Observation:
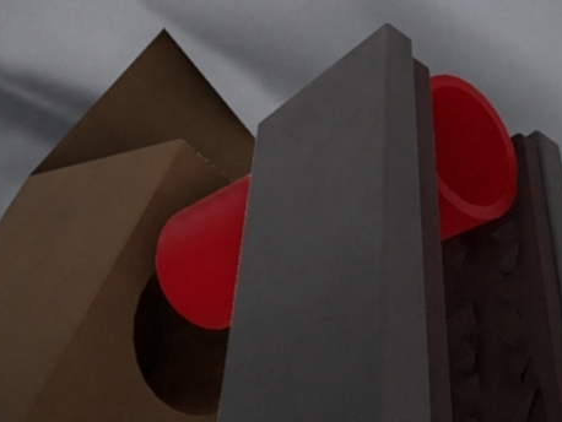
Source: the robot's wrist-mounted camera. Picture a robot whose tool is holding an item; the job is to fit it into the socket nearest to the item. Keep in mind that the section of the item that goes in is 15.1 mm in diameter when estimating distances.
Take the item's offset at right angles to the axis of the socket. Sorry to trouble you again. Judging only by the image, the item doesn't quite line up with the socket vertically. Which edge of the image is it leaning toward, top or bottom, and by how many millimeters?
Top, 7.3 mm
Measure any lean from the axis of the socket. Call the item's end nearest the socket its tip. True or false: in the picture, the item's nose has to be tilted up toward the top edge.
True
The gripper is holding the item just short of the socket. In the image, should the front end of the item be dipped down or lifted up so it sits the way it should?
up
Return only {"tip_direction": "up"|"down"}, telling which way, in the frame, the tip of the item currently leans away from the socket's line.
{"tip_direction": "down"}
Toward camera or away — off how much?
2.8 mm toward the camera.
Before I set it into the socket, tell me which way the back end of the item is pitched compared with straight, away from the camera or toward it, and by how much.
Away from the camera by 6.2°
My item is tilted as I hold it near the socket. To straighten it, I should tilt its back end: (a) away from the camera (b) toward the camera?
b
